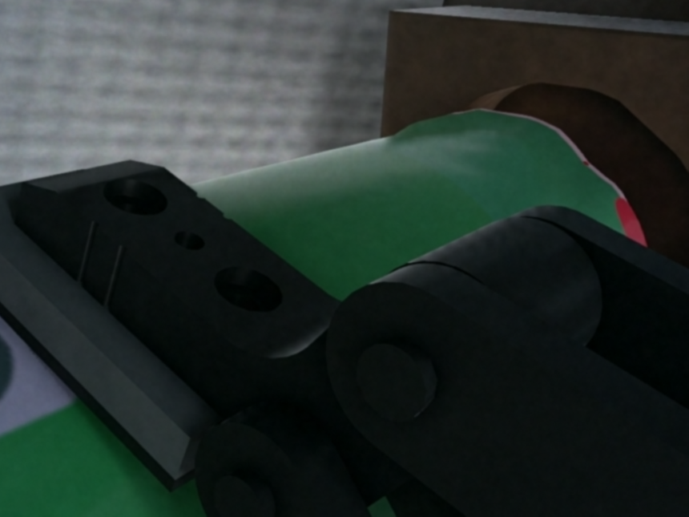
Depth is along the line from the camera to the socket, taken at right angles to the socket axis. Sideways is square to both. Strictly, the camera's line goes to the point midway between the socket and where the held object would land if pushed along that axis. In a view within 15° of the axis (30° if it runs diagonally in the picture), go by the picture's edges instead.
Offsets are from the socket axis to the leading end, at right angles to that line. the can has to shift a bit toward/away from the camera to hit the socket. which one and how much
toward, 4.8 mm
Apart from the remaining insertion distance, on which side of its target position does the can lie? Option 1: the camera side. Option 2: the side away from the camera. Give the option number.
2
